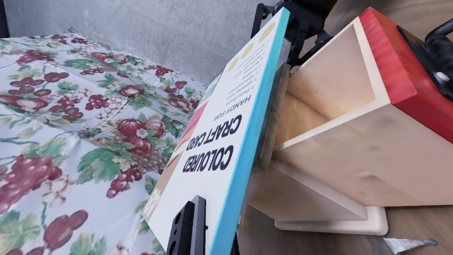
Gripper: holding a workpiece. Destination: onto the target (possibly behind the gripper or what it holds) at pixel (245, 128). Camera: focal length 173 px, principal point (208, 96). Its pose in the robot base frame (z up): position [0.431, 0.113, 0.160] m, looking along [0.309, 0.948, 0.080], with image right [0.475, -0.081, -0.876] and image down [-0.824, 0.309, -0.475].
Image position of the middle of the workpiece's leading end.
(216, 119)
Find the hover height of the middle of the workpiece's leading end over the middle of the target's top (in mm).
42
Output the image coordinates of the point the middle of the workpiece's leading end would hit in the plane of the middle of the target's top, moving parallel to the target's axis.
(242, 134)
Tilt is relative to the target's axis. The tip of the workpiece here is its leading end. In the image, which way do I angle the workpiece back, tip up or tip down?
Tip up
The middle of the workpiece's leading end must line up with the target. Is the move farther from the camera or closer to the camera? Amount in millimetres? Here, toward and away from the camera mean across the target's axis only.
Hard to tell from this view: probably between 16 mm closer and 13 mm farther. I'd look again from closer, or from another side.
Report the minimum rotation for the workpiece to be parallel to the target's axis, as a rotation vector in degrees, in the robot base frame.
[-16, 0, 0]
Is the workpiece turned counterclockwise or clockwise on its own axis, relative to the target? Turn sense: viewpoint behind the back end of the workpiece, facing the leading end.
clockwise
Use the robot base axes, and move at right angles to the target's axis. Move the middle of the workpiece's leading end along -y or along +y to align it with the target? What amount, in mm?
Unclear from this view: somewhere between 4 mm -y and 15 mm +y. I'd look again from closer, or from another side.
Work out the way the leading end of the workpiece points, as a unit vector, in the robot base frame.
[-0.01, 0.27, -0.96]
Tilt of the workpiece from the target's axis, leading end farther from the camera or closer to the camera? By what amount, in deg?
15.2° farther
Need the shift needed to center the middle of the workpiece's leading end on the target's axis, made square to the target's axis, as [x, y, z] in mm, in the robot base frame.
[8.3, -0.8, 0.0]
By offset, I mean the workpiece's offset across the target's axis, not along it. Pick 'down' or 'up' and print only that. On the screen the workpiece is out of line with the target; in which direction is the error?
down
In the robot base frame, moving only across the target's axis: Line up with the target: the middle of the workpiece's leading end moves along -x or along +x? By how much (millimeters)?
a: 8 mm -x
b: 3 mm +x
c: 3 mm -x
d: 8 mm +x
d
